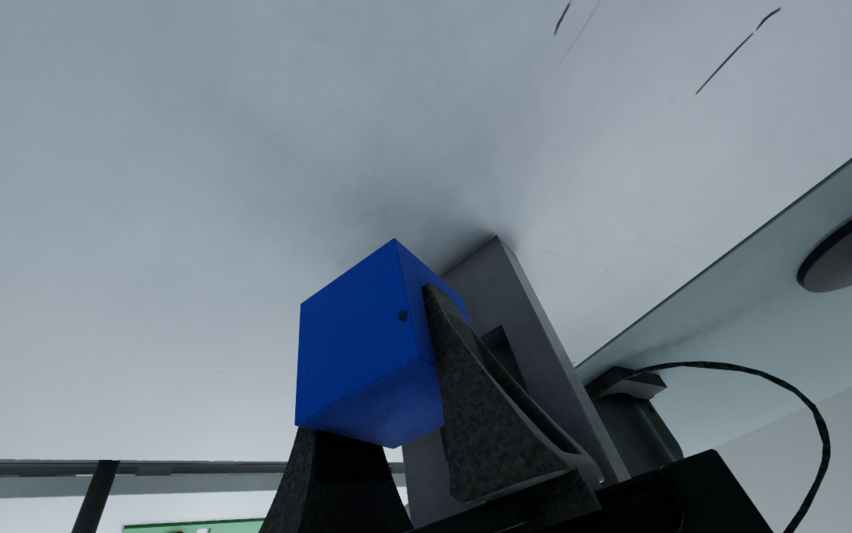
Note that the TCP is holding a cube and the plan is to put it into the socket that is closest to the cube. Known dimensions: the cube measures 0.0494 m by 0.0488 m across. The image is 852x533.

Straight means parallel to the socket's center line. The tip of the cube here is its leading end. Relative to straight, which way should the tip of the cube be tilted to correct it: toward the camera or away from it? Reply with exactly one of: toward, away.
toward
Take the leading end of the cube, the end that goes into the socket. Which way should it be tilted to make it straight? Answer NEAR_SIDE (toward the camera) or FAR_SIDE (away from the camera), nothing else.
NEAR_SIDE
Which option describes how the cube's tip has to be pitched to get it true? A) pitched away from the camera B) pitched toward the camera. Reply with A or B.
B
